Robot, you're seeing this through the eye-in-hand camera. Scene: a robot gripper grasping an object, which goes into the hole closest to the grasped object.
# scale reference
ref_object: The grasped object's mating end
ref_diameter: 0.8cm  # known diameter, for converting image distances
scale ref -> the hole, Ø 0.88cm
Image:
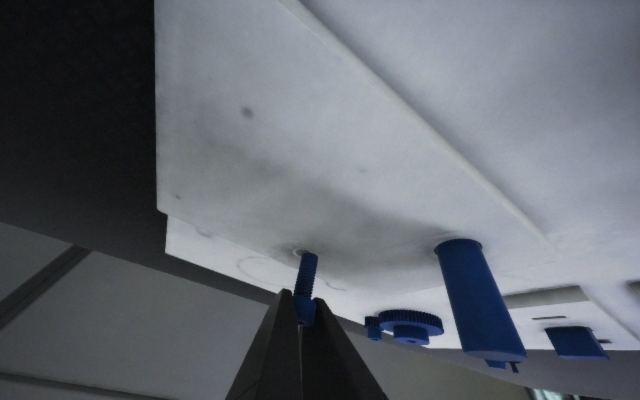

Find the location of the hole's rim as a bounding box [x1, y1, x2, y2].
[295, 249, 311, 257]
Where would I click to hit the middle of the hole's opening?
(303, 253)
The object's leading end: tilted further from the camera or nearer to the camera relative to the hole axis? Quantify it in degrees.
0°
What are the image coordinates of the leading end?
(310, 256)
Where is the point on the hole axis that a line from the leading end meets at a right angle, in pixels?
(300, 265)
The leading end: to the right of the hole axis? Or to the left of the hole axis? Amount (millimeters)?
3.9 mm right
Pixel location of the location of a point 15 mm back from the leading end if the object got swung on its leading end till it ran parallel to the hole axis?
(303, 288)
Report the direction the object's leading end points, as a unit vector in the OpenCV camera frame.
[0.15, -0.73, 0.67]
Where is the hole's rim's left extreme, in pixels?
(295, 251)
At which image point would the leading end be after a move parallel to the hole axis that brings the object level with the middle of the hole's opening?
(312, 243)
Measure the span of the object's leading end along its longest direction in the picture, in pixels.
16
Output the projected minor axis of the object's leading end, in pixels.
7
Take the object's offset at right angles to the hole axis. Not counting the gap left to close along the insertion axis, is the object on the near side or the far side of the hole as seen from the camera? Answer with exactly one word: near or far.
near
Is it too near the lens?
Yes
